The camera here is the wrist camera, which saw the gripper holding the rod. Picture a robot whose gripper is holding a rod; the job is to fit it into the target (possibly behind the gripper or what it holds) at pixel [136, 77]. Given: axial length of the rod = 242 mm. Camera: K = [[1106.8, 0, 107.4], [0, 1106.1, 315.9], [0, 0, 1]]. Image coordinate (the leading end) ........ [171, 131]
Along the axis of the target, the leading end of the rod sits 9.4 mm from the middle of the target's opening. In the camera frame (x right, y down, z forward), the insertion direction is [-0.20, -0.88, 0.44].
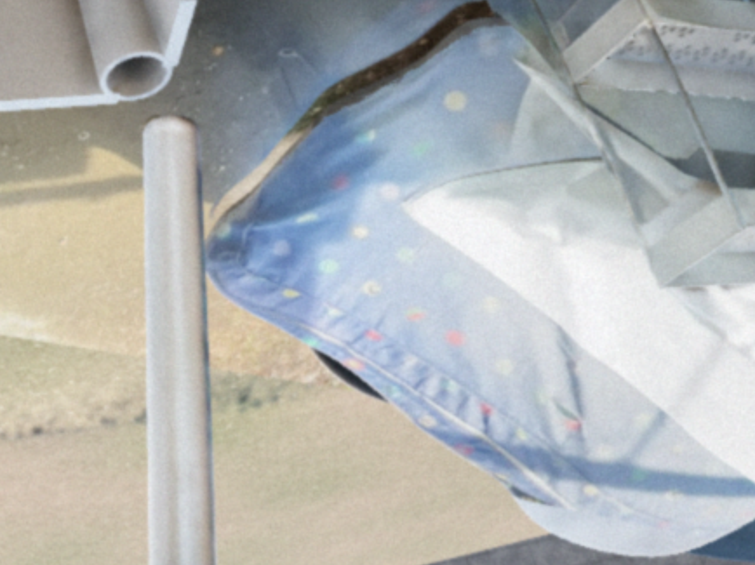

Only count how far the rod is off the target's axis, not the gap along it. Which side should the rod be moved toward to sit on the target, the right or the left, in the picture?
left

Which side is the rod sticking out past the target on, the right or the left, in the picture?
right

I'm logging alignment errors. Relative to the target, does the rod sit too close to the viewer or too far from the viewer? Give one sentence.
It sits too far from the viewer.

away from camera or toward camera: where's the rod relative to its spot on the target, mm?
away from camera, 13.1 mm

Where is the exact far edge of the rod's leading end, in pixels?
[175, 147]

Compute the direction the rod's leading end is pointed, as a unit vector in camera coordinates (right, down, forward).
[0.00, -0.90, 0.43]

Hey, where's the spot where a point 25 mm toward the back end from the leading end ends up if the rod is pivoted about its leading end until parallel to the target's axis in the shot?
[195, 214]

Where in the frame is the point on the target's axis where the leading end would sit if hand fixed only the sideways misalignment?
[144, 107]

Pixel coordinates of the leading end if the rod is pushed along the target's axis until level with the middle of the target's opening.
[163, 102]
